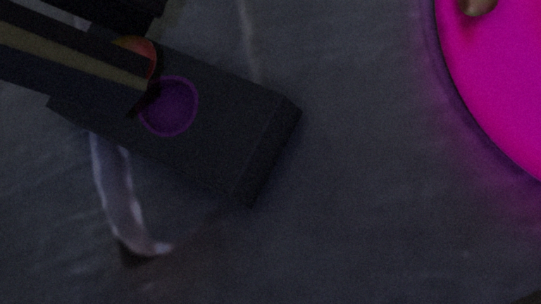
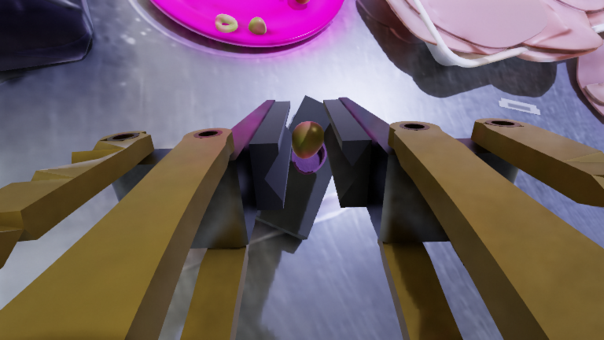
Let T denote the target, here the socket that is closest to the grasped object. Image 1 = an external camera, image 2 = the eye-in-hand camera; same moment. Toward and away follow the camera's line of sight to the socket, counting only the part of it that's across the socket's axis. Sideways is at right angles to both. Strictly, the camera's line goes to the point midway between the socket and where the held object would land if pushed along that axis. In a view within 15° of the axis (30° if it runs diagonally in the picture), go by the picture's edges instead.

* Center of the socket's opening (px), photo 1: [165, 105]
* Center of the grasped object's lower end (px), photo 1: [134, 64]
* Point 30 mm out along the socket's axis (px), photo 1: [119, 71]
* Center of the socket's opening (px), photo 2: [309, 155]
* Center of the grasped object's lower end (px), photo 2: [307, 141]
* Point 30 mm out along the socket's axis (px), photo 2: [320, 135]
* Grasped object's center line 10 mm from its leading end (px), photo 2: [310, 136]
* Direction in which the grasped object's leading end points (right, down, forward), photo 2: [-0.16, 0.13, 0.98]
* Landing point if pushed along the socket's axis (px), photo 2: [300, 155]
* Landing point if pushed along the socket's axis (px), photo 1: [168, 89]
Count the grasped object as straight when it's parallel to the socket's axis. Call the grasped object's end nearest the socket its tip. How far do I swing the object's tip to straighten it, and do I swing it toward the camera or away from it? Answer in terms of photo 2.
8°, toward the camera
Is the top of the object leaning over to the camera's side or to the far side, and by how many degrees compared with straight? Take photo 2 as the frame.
To the camera's side, 8 degrees.
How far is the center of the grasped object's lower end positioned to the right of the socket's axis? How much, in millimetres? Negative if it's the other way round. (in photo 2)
-5
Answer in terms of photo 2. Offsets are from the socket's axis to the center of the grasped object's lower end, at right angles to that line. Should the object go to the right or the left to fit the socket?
It should go to the right.
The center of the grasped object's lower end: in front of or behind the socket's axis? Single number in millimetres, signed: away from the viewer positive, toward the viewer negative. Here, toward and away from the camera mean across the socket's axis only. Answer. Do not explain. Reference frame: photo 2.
-3
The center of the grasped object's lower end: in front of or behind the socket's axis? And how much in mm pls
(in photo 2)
3 mm in front
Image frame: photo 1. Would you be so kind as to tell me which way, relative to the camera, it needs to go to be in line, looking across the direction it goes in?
Toward the camera
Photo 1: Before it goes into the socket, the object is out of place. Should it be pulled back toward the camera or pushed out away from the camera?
Pulled back
